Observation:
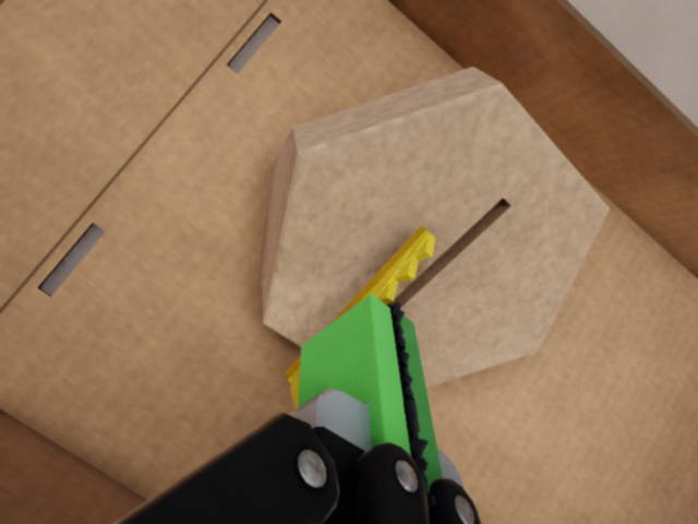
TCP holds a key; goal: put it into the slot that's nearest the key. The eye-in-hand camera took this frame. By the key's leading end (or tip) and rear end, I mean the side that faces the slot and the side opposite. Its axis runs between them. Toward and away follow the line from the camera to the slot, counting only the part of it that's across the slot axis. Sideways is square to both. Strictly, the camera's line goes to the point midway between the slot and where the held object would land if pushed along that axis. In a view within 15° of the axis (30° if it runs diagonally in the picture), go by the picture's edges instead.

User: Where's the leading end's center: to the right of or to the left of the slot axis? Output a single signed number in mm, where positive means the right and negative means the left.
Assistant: -22.8

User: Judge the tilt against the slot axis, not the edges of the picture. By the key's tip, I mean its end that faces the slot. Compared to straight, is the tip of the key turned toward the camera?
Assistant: No

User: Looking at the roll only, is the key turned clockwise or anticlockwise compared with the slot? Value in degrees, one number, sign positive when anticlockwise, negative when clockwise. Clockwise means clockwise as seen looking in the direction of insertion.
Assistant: -1

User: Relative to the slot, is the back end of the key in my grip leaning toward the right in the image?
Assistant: Yes

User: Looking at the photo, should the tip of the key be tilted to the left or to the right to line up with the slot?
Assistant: To the right.
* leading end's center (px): [355, 303]
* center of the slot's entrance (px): [436, 267]
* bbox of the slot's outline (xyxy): [366, 197, 511, 330]
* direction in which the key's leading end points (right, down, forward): [-0.25, -0.39, 0.88]
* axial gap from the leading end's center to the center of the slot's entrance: 12.7 mm
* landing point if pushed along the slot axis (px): [347, 276]
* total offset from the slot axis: 24.3 mm
